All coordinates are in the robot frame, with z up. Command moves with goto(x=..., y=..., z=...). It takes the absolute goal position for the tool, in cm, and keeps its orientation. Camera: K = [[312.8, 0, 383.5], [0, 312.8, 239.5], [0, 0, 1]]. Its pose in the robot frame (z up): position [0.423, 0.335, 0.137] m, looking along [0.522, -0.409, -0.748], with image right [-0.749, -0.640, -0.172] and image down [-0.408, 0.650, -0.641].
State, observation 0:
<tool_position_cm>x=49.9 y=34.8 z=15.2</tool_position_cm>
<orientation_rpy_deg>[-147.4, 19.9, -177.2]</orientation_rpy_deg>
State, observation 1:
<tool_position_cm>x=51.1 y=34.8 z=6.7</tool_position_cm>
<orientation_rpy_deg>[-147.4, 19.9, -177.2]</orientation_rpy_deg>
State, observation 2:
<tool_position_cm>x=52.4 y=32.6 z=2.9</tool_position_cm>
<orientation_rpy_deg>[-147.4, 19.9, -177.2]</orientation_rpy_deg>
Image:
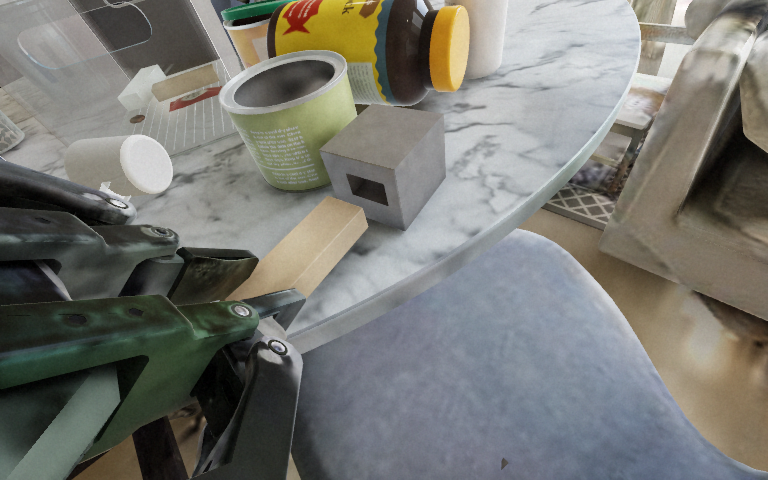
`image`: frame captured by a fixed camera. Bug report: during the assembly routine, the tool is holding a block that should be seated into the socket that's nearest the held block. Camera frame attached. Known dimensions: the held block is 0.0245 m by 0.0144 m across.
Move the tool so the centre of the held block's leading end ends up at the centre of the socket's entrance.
goto(x=52.5, y=30.9, z=3.0)
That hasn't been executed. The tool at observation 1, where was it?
x=51.1 y=34.8 z=6.7
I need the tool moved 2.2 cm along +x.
goto(x=54.6, y=32.6, z=2.9)
